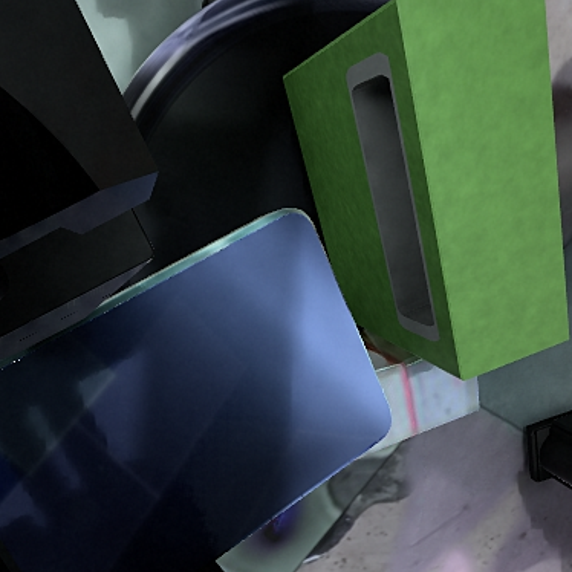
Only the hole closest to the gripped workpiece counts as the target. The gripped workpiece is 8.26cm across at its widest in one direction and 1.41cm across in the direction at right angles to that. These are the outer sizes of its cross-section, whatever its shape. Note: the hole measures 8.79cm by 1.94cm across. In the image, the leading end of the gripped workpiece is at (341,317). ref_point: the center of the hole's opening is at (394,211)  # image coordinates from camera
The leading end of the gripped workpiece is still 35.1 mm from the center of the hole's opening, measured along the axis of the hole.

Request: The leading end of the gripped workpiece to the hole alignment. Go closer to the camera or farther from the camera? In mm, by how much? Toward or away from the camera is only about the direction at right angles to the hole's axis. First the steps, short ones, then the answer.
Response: Leading end at (341,317), hole at (394,211)
Gap along the axis ≈ 35.1 mm
Pushed straight in, it lands at (443,276)
Its miss has a component of 16.5 px closer to the camera
Scale that way ≈ 1.93 px/mm
Offset = 16.5 / 1.93 = 8.5 mm
Answer: 8.5 mm farther

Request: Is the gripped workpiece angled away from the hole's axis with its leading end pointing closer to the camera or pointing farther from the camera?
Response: farther

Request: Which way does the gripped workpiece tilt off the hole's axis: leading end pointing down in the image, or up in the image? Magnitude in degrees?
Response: 8 degrees up

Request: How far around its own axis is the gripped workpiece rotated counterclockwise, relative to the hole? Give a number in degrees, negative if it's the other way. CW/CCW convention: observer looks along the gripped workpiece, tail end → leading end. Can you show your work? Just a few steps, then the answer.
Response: Across its leading end, its midline runs from (297,212) to (382,413)
Matched to the hole, that would run from (308,210) to (370,408)
So it's rolled about 8° counterclockwise
Answer: +8

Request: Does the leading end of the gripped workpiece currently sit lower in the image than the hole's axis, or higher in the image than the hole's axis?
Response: lower

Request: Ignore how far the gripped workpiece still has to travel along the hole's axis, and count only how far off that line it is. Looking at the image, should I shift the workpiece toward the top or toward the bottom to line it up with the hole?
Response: Shift it toward the top of the image.

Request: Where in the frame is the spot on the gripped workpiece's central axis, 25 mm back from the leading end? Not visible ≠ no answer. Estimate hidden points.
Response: (281,355)

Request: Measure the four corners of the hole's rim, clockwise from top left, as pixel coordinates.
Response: (350,87), (387,70), (435,329), (398,314)

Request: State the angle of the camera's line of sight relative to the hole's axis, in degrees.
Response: 58

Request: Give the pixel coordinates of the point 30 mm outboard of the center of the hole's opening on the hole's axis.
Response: (314,244)

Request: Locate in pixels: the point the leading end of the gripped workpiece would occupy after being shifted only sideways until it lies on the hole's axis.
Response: (300,250)
